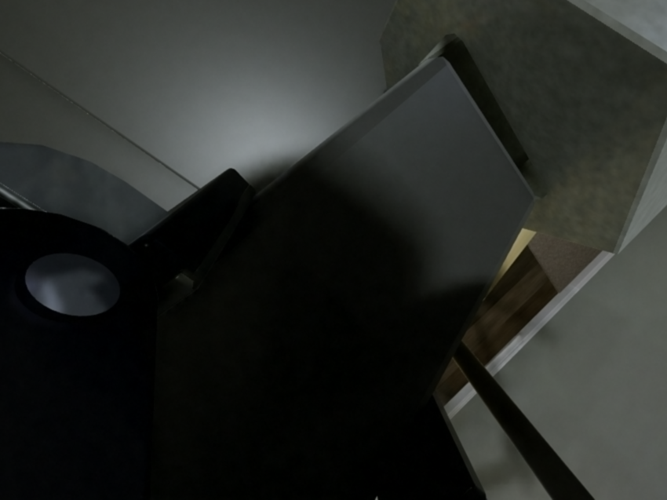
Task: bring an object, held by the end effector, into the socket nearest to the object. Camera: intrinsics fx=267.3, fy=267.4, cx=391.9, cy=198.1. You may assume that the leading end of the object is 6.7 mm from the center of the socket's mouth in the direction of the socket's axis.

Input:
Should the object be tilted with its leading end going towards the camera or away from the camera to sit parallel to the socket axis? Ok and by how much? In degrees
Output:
Towards, 18 degrees

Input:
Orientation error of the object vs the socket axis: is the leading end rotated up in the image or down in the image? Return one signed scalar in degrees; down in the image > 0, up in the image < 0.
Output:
-8

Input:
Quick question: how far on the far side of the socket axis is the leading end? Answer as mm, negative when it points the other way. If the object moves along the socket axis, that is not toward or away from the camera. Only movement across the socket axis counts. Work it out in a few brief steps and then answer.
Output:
Leading end at (463, 143), socket at (477, 129)
Gap along the axis ≈ 6.7 mm
Pushed straight in, it lands at (475, 133)
Its miss has a component of 3.2 px away from the camera
Scale that way ≈ 1.39 px/mm
Offset = 3.2 / 1.39 = 2.3 mm
=> 2.3

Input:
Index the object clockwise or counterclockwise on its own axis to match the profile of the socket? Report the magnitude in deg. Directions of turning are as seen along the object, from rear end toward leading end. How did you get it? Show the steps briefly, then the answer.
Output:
Across its leading end, its midline runs from (416, 75) to (503, 201)
Matched to the socket, that would run from (416, 75) to (504, 201)
So it's rolled about 0°
=> 0 degrees

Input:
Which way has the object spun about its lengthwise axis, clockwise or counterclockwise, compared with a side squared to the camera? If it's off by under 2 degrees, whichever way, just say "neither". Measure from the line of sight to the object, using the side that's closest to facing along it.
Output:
Clockwise
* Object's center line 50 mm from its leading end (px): (385, 235)
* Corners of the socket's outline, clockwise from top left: (454, 26), (552, 201), (491, 193), (413, 70)
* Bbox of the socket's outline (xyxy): [413, 26, 552, 201]
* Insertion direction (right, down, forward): [0.77, -0.62, 0.15]
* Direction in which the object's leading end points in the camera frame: [0.60, -0.66, 0.45]
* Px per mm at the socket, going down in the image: 2.6
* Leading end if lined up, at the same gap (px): (464, 139)
